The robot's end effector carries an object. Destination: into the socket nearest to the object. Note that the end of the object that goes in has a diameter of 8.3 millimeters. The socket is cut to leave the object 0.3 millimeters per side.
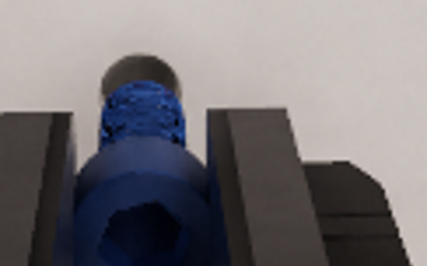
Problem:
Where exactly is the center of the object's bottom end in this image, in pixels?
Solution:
(142, 118)

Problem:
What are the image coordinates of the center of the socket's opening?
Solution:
(140, 95)

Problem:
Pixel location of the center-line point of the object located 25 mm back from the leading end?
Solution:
(139, 227)

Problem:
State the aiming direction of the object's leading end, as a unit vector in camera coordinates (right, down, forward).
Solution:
[-0.02, -0.25, 0.97]

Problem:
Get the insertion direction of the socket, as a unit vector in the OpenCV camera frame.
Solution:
[-0.04, 0.02, 1.00]

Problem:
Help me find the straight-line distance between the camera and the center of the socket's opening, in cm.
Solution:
20.6 cm

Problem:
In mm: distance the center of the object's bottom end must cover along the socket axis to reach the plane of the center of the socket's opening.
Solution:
Hard to tell from nearly end-on: about 12 to 33 mm. A look from the side would help.

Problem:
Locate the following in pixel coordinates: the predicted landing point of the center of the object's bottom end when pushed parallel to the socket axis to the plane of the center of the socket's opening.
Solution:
(140, 97)

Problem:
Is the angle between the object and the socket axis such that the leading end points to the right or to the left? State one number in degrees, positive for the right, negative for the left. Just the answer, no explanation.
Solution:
1

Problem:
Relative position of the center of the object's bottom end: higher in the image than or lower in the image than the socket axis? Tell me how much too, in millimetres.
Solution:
Lower, 0.2 mm

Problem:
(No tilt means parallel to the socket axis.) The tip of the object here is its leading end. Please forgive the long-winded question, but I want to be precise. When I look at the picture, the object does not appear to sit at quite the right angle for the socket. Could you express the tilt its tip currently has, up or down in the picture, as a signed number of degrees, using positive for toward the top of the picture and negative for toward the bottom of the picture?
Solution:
+16°

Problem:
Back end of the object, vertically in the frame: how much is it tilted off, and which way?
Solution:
16°, down

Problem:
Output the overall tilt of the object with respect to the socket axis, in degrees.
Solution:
16 degrees
